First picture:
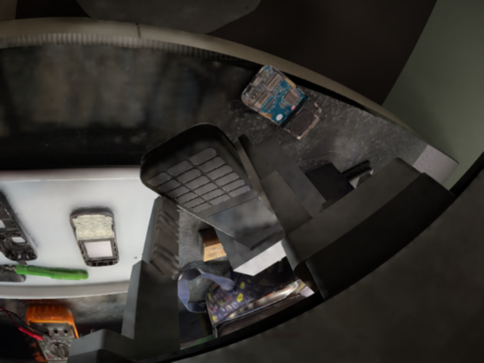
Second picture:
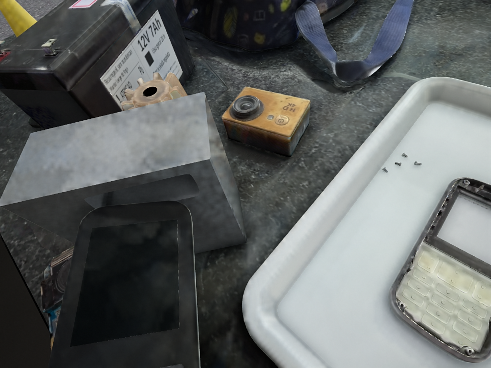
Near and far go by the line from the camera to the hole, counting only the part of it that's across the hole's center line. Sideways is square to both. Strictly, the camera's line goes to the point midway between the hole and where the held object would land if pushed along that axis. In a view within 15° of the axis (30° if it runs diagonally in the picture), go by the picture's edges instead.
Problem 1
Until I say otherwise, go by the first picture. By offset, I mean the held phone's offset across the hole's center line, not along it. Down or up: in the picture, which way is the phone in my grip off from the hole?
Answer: up
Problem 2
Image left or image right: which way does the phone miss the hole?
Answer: Image right
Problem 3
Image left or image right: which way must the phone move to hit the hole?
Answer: Image left
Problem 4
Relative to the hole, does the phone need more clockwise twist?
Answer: No.
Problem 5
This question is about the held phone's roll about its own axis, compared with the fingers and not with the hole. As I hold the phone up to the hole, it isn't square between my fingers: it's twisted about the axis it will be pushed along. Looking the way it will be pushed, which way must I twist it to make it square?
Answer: Counterclockwise
